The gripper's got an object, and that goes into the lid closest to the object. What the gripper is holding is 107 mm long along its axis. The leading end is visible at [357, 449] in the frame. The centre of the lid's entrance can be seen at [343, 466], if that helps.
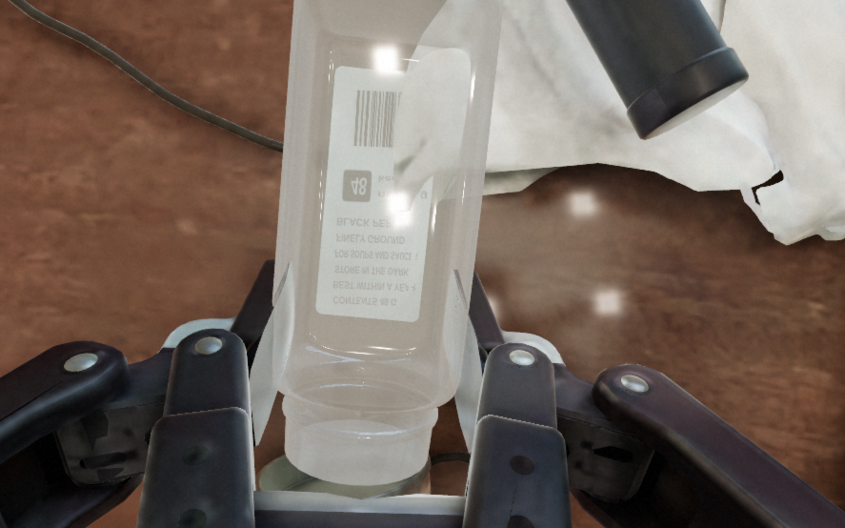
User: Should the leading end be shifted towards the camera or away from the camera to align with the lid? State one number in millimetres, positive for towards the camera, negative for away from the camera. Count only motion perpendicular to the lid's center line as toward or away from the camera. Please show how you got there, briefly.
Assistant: Leading end at [357, 449], lid at [343, 466]
Gap along the axis ≈ 4.8 mm
Pushed straight in, it lands at [358, 467]
Its miss has a component of 3.4 px towards the camera
Scale that way ≈ 1.39 px/mm
Offset = 3.4 / 1.39 = 2.4 mm
Answer: -2.4
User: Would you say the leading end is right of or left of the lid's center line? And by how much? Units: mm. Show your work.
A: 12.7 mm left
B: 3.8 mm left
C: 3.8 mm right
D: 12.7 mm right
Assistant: Leading end at [357, 449], lid at [343, 466]
Gap along the axis ≈ 4.8 mm
Pushed straight in, it lands at [358, 467]
Its miss has a component of 14.7 px right
Scale that way ≈ 3.92 px/mm
Offset = 14.7 / 3.92 = 3.8 mm
Answer: C
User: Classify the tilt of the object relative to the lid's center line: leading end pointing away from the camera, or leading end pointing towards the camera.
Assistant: away
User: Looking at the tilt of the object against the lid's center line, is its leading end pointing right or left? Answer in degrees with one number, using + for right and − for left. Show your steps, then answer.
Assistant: Leading end at [357, 449]
50 mm back along its center line: [375, 254]
If it were straight, that would be at [340, 254]
The difference has a component of 34.0 px right
At about 4.0 px/mm, that's 34.0 / 4.0 = 8.5 mm
Its back end leans asin(8.5 / 50) = 10° that way, so its leading end points left
Answer: -10
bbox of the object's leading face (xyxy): [284, 421, 427, 485]
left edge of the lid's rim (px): [260, 477]
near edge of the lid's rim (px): [345, 501]
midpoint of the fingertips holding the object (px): [370, 294]
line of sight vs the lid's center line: 70°
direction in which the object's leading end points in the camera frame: [-0.10, 0.99, 0.11]
